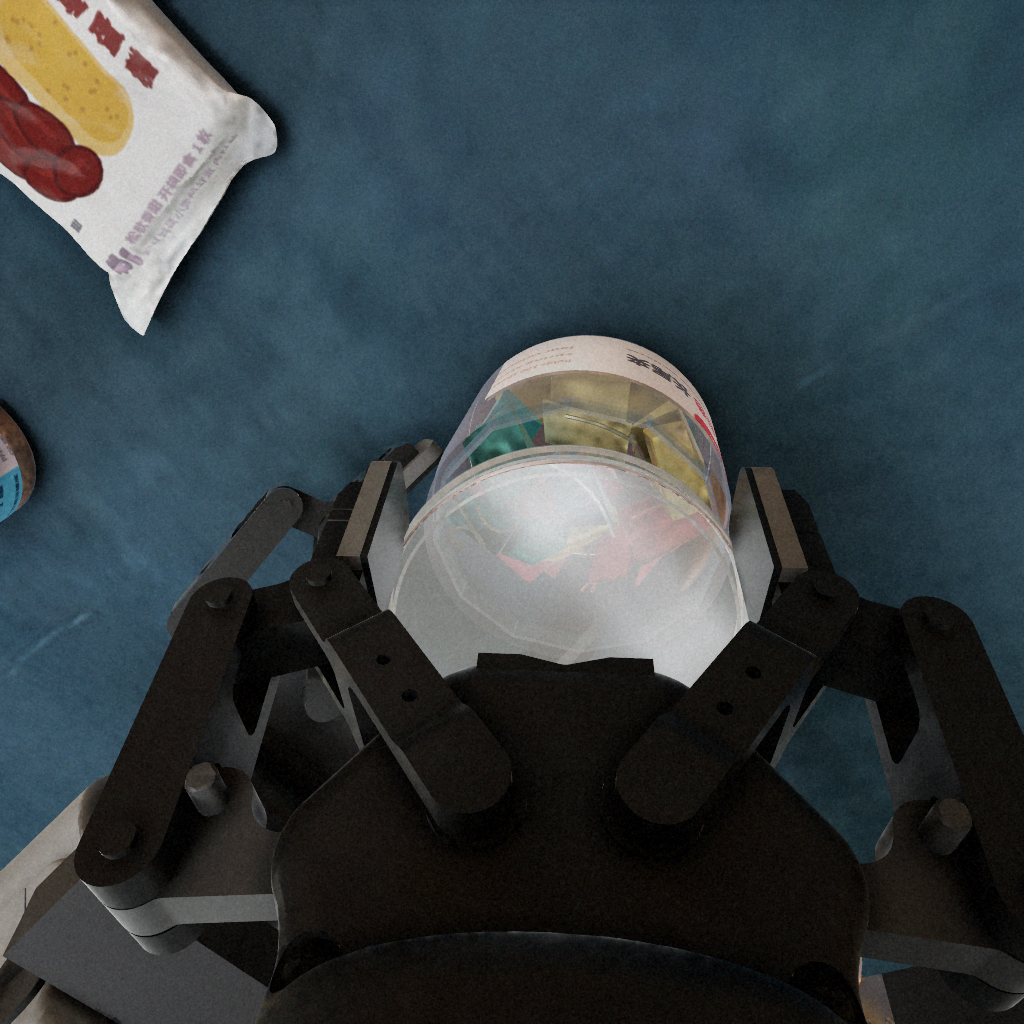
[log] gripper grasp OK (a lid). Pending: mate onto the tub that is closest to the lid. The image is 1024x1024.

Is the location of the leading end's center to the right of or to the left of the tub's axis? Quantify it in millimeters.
Left, 0.3 mm
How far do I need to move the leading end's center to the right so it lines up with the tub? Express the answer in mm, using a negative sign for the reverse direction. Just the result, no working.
0.3
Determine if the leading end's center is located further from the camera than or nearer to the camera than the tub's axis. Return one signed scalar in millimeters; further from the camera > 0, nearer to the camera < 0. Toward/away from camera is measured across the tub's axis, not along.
3.9
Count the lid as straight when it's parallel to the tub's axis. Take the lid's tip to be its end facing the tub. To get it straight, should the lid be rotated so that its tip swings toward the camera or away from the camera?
Toward the camera
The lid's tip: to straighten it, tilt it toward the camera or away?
Toward, by 10°.
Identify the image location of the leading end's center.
[563, 614]
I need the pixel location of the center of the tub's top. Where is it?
[574, 541]
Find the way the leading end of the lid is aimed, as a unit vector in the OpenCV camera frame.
[0.05, -0.38, 0.92]
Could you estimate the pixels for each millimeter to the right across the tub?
3.2
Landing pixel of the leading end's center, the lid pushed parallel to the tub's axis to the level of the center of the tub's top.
[572, 551]
